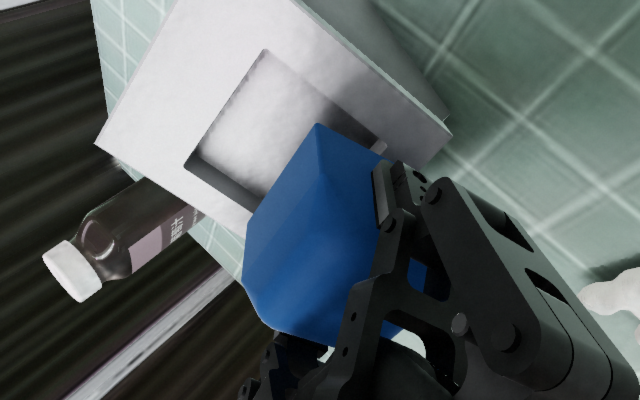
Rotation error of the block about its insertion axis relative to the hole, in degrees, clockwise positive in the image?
-6.2
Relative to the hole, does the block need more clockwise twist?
Yes.
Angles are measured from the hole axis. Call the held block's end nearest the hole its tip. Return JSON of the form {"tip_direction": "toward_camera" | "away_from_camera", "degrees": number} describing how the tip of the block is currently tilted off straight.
{"tip_direction": "toward_camera", "degrees": 10.2}
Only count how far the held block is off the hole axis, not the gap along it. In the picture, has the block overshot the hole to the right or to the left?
It has overshot to the right.
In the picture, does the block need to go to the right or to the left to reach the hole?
It needs to go to the left.
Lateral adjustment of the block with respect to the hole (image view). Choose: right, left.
Left
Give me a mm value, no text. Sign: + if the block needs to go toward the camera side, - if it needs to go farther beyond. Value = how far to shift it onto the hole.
17.5
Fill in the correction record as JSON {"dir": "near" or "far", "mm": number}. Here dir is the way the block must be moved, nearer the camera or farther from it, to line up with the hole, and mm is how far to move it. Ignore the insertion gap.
{"dir": "near", "mm": 17.5}
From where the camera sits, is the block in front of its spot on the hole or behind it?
behind
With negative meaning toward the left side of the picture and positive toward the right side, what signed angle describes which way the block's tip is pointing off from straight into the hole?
-6.0°
